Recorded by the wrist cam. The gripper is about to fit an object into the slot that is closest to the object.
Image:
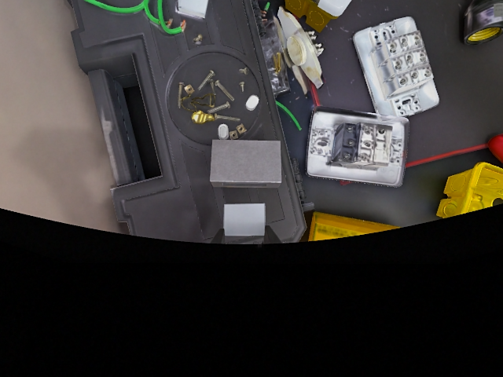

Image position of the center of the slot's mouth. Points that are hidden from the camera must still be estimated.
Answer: [244, 184]
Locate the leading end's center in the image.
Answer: [244, 204]
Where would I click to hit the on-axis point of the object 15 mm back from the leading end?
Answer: [244, 226]
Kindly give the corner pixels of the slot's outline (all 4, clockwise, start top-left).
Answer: [222, 183], [267, 183], [266, 186], [223, 185]
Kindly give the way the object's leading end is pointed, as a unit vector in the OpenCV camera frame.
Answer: [0.00, -0.96, 0.26]
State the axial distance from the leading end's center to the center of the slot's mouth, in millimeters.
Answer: 15
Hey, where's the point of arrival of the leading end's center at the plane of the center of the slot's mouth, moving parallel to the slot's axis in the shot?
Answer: [244, 183]
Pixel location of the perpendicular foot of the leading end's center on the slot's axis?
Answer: [244, 205]
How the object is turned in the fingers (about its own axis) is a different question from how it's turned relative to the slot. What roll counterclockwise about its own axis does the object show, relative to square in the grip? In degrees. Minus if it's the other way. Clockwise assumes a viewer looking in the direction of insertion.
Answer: 8
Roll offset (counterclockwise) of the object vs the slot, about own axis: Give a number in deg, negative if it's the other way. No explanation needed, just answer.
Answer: 7
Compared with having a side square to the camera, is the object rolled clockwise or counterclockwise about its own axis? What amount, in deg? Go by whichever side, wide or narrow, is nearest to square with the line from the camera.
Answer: 7 degrees counterclockwise
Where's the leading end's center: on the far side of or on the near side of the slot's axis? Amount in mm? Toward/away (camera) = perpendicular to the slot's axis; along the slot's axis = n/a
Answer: Unclear from this view: probably between 8 mm to the near side and 3 mm to the far side. I'd look again from closer, or from another side.
